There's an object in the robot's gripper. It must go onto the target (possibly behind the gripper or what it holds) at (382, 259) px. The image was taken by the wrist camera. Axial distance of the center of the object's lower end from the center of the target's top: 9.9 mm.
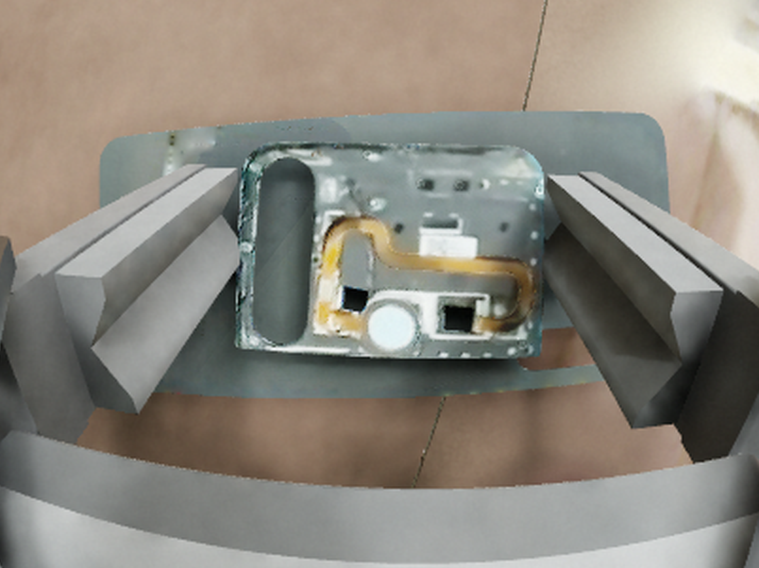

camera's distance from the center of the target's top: 11.8 cm
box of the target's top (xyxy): [98, 111, 668, 389]
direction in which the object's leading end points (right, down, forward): [0.05, 0.07, 1.00]
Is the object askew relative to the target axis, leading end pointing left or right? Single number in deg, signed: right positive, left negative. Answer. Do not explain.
0.0
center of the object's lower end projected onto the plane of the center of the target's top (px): (390, 247)
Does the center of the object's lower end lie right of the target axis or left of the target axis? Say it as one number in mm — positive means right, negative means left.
1.9
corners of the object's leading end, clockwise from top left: (244, 144), (541, 149), (539, 356), (237, 348)
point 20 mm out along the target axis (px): (380, 266)
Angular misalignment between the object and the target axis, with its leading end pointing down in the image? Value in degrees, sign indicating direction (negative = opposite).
4.2
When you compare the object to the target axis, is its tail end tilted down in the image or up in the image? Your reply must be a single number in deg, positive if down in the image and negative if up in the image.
-4.2
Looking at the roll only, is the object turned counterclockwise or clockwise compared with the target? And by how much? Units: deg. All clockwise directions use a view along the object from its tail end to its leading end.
clockwise, 3.5°
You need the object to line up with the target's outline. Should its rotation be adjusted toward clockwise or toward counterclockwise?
It should be adjusted toward counterclockwise.
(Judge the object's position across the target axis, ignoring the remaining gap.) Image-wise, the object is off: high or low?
High
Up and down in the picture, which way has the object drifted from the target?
Up
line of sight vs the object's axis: 1.4°
